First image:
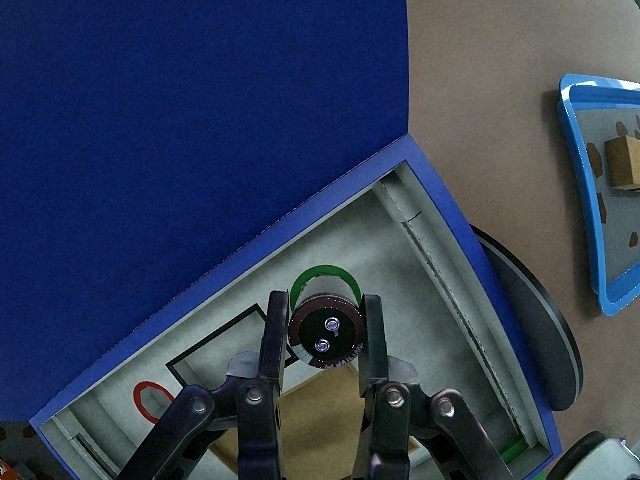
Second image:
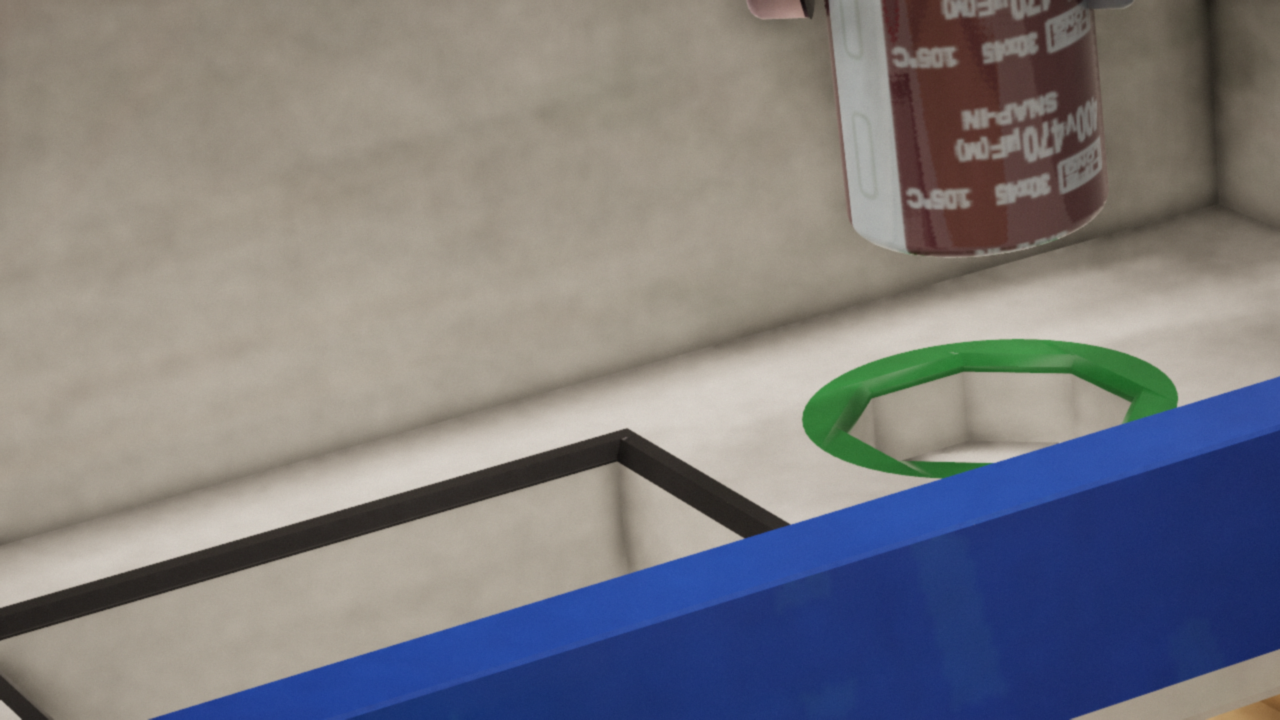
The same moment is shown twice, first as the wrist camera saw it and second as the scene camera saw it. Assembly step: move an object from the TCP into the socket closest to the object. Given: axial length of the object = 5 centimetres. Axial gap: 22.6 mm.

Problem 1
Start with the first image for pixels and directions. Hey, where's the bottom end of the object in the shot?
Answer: (326, 302)
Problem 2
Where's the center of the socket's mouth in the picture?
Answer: (325, 300)
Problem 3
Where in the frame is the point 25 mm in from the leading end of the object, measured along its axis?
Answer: (326, 317)
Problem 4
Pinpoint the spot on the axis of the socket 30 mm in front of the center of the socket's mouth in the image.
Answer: (326, 313)
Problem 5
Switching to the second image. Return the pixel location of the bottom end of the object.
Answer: (978, 212)
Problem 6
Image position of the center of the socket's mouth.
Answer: (988, 406)
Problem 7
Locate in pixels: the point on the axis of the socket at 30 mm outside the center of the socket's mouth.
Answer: (972, 163)
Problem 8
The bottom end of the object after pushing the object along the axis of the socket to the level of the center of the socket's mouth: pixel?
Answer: (990, 393)
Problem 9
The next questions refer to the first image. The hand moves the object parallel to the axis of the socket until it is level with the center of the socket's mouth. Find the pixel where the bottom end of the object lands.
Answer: (325, 294)
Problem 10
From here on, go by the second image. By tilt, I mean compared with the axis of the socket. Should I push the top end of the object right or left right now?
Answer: Right
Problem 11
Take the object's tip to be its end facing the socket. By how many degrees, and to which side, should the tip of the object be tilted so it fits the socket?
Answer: 2° to the left
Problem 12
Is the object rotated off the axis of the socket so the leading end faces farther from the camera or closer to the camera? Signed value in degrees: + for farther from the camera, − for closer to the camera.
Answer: 2
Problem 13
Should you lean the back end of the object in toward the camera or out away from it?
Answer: away
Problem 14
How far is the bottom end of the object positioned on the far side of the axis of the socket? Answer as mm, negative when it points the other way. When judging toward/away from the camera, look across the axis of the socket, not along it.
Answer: 4.0
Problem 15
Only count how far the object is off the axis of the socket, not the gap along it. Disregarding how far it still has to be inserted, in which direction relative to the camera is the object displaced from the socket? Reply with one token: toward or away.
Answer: away
